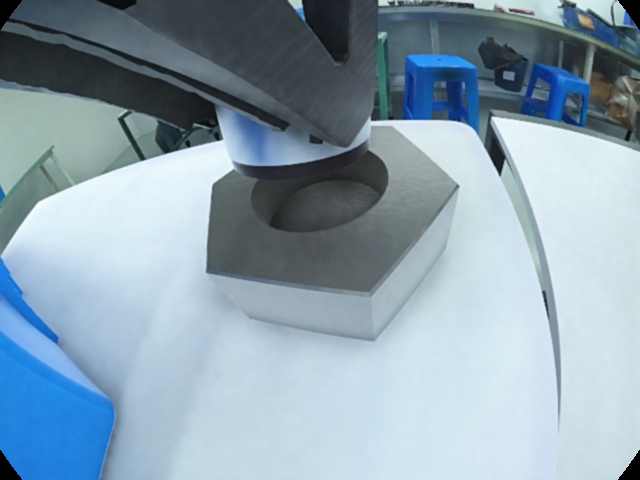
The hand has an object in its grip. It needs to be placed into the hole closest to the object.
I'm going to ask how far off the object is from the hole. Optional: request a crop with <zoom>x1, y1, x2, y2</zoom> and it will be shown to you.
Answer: <zoom>210, 70, 460, 320</zoom>
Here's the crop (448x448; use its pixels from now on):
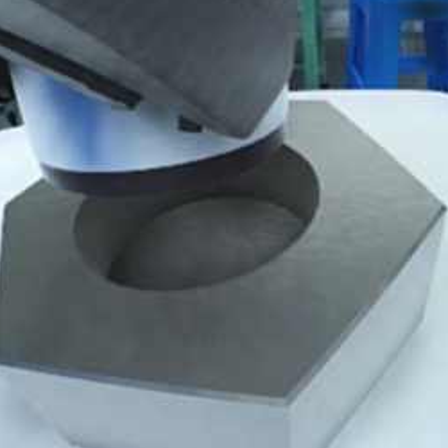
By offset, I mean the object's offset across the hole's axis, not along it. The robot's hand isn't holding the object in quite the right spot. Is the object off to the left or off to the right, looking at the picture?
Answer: It's off to the left.
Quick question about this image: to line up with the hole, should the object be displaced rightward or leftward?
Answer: It should be displaced rightward.
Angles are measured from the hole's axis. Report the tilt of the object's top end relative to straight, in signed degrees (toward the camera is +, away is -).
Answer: -6°
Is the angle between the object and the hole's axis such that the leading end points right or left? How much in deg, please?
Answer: left, 7°
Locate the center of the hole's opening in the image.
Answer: (192, 196)
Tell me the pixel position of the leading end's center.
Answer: (160, 136)
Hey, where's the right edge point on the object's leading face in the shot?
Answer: (280, 119)
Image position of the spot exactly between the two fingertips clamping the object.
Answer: (109, 78)
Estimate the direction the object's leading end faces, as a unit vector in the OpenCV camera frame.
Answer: [0.11, 0.74, 0.67]
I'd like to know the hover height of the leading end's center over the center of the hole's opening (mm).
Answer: 10.8 mm
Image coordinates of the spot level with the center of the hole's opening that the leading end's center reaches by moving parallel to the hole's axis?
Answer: (178, 195)
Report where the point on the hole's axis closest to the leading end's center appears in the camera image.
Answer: (175, 135)
